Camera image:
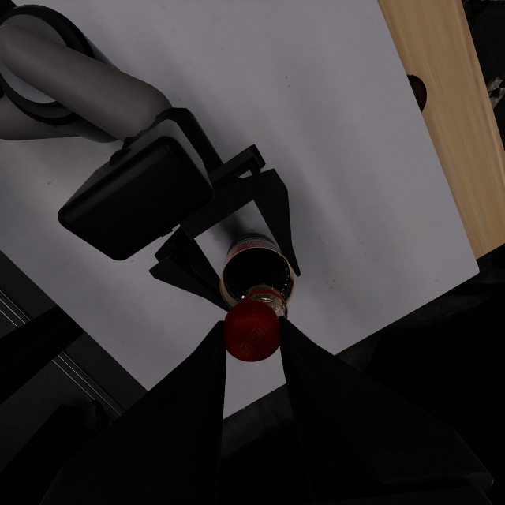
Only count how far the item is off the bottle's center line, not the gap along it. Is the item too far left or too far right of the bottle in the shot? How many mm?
Left, 7 mm
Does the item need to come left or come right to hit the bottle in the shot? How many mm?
Right, 7 mm
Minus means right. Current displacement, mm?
7 mm
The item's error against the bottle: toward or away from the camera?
Toward
